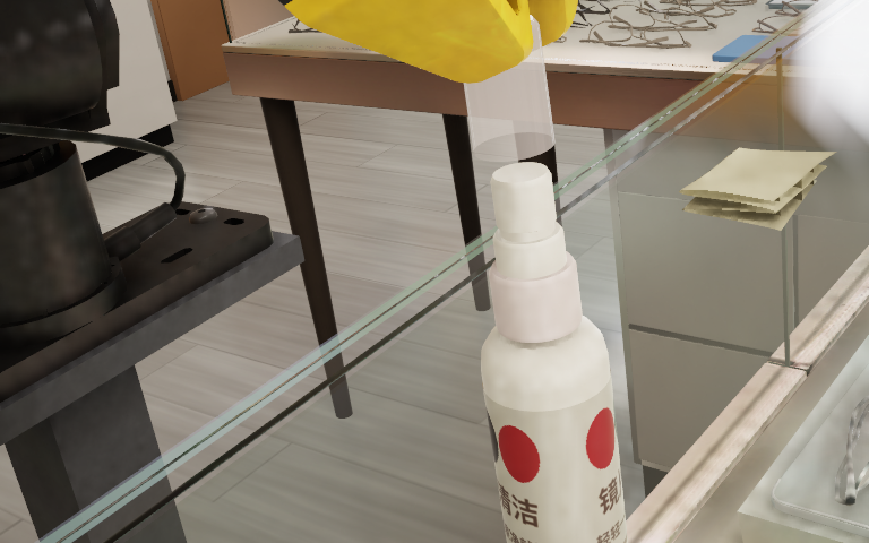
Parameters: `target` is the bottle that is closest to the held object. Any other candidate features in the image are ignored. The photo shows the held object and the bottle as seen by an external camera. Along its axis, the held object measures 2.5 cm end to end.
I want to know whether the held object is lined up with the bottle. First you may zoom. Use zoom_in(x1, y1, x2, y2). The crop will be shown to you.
zoom_in(390, 20, 620, 250)
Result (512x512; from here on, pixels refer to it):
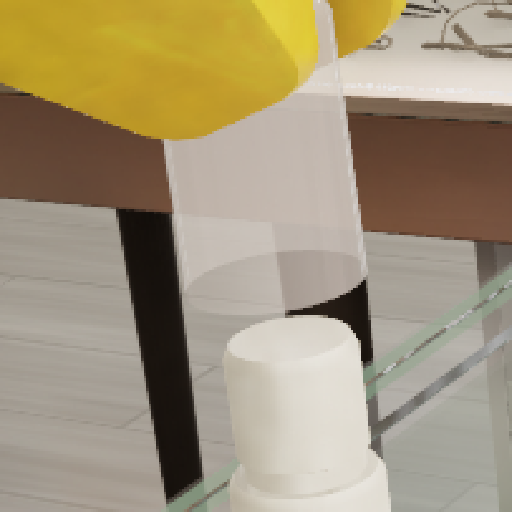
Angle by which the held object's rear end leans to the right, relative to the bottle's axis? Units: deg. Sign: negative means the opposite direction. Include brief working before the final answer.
Bottom at (275, 281)
10 mm back along its center line: (260, 174)
If it were straight, that would be at (261, 174)
The difference has a component of 1.1 px to the left
At about 11.44 px/mm, that's 1.1 / 11.44 = 0.1 mm
Its rear end leans asin(0.1 / 10) = 1° that way, so its bottom points to the right
So: -1
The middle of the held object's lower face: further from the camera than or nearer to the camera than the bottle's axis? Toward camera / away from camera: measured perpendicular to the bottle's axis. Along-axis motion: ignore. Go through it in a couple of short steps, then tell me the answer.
Bottom at (275, 281), bottle at (289, 338)
Gap along the axis ≈ 8.2 mm
Pushed straight on, it lands at (286, 367)
Its miss has a component of 27.9 px nearer to the camera
Scale that way ≈ 3.9 px/mm
Offset = 27.9 / 3.9 = 7.2 mm
So: Nearer
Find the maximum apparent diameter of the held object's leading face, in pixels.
184
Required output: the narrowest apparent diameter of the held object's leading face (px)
60
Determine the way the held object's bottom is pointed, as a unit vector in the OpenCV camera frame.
[0.16, 0.90, 0.41]
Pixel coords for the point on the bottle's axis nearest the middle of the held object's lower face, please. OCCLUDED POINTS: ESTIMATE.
(278, 255)
